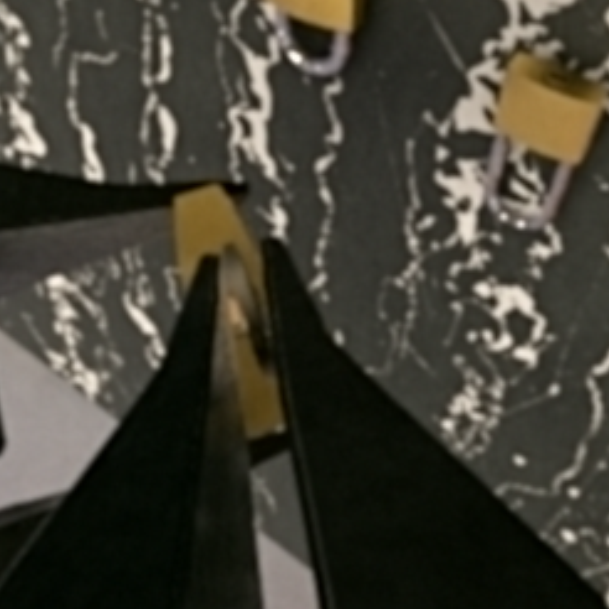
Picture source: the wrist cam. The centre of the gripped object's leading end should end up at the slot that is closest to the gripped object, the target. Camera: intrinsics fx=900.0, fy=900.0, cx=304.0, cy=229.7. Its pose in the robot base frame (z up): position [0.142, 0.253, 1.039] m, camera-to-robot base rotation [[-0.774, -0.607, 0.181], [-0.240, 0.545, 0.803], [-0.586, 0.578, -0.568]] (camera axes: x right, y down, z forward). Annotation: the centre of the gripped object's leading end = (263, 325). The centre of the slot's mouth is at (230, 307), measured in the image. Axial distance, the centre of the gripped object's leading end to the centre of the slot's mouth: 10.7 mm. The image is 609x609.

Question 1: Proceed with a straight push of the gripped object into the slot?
Not yet. Tilt the gripped object's back end 4 degrees to the left and 2 degrees toward the top of the picture, pivoting on its leading end. Roll it 2 degrees clockwise, as seen from its back end. Shift the gripped object 7.5 mm to the left and 4.5 mm toward the top of the picture. Then slide it straight in.
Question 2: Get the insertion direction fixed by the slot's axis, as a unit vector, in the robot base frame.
[0.00, 0.87, -0.49]
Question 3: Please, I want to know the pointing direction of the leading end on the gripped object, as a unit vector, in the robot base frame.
[0.08, 0.88, -0.47]
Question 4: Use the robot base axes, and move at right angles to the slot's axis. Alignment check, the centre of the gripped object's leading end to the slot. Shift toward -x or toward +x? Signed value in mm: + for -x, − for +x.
-8.7
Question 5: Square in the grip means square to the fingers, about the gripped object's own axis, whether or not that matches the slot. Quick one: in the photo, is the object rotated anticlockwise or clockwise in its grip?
It's rotated anticlockwise in its grip.
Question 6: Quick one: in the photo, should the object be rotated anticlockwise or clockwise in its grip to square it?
It should be rotated clockwise in its grip.
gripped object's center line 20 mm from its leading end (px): (256, 318)
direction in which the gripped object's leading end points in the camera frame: [0.01, 0.16, 0.99]
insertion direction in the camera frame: [0.08, 0.19, 0.98]
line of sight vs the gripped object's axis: 4 degrees
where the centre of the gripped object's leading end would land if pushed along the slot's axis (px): (270, 330)
